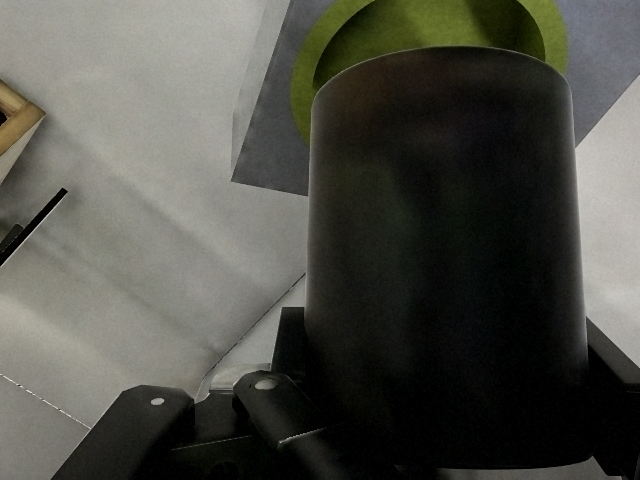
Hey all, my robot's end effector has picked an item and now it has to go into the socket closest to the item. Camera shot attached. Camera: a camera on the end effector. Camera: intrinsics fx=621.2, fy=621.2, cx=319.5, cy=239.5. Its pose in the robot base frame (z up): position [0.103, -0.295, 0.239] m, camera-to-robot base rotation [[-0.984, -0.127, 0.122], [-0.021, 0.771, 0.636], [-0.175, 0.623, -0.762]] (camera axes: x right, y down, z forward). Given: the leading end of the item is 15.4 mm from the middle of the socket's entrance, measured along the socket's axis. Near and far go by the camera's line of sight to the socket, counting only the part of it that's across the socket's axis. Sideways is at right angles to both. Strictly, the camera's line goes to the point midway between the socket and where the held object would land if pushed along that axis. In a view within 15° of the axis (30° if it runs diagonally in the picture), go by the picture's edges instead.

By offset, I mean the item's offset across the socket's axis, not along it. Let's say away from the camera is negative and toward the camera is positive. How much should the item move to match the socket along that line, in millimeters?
-8.1 mm
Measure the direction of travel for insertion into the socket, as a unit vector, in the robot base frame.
[0.24, -0.19, -0.95]
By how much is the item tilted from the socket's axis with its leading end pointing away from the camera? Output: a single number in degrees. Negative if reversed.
-26
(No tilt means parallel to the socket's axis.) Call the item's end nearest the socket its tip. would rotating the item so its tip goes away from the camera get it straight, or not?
yes
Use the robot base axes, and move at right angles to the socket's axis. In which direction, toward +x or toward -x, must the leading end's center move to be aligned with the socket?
-x
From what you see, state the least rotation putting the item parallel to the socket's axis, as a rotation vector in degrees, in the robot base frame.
[28, -4, 8]
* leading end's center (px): (436, 102)
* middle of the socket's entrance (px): (426, 91)
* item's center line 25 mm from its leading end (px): (437, 198)
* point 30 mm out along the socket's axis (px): (447, 165)
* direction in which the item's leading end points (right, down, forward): [0.02, -0.98, 0.18]
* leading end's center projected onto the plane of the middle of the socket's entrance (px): (425, 66)
